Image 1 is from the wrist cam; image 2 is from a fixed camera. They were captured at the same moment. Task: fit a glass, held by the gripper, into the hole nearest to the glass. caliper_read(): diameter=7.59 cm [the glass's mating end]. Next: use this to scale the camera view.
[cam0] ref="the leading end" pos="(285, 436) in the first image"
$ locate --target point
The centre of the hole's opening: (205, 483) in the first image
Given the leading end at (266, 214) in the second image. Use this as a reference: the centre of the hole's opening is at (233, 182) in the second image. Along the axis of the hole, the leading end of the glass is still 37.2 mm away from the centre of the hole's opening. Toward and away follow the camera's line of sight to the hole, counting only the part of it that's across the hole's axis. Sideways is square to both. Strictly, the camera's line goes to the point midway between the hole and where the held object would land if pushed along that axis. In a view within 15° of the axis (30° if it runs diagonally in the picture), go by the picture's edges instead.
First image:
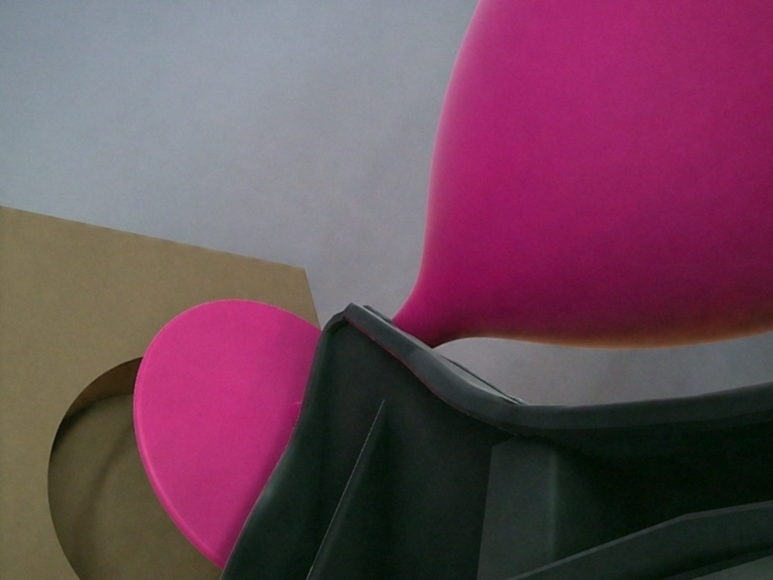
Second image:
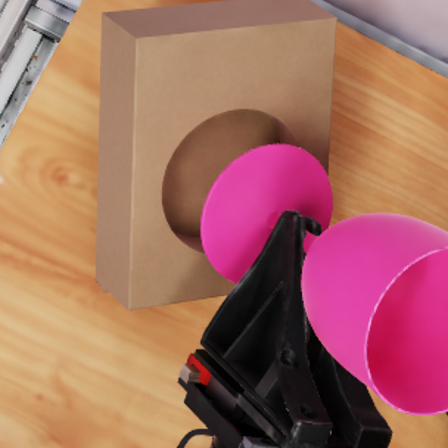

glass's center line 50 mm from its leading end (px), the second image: (315, 247)

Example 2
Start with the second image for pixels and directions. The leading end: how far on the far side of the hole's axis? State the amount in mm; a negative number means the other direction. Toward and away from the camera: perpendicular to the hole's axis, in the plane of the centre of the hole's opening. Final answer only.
+3

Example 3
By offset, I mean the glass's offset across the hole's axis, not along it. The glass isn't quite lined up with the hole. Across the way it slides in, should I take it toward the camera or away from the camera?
toward
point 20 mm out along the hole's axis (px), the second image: (250, 196)
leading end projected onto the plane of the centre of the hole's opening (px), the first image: (210, 496)
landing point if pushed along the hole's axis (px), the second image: (234, 189)

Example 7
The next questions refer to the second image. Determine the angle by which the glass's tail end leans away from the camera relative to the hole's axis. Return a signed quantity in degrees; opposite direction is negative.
+1
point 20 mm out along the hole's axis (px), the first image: (242, 452)

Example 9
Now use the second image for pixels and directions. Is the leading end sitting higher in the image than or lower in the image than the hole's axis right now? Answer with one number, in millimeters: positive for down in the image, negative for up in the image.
+2
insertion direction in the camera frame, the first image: [-0.61, 0.55, 0.57]

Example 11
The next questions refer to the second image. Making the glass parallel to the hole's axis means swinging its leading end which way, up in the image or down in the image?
up

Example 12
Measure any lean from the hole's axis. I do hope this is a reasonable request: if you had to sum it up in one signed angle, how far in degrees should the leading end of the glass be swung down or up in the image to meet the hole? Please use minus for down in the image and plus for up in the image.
+3°
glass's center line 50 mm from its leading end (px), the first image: (425, 320)
